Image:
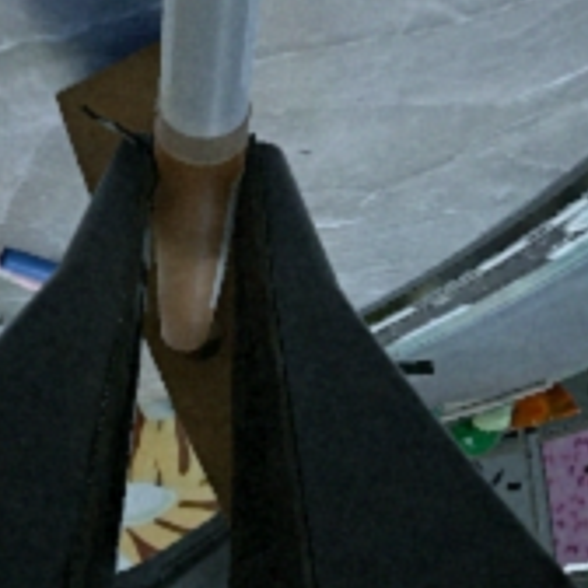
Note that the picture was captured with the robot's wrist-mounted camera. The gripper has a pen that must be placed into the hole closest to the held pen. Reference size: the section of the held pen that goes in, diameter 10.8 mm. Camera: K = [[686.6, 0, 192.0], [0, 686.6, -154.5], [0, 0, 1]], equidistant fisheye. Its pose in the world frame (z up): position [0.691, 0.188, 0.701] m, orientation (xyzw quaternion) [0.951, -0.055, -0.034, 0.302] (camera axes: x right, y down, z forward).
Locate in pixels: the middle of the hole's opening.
(197, 339)
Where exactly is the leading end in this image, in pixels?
(184, 333)
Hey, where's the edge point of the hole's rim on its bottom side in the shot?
(197, 362)
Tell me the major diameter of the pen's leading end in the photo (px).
45
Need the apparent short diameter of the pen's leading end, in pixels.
38
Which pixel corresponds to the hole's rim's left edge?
(172, 340)
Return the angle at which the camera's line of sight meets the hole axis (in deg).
22
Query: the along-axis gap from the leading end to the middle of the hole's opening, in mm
8.7
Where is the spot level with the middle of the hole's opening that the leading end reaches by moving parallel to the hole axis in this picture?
(196, 342)
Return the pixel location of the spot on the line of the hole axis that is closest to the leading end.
(185, 330)
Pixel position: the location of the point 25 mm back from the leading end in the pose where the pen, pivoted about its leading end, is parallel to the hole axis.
(142, 302)
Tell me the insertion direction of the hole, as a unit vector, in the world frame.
[0.18, -0.98, 0.00]
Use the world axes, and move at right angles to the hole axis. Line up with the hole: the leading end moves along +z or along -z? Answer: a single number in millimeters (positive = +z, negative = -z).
-0.8
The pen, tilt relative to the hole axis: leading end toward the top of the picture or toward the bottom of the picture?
down
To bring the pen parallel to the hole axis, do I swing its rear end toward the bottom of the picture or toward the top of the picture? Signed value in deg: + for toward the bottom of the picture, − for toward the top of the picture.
6
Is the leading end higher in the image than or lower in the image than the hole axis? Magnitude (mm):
0.8 mm lower
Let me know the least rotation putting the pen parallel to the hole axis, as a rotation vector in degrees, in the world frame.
[7, 1, 20]
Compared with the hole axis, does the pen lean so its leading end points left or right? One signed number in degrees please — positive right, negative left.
-20
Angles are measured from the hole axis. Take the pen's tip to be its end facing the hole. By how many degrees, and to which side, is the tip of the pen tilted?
20° to the left
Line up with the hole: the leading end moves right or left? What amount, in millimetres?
0.2 mm right
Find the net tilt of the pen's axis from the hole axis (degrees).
21
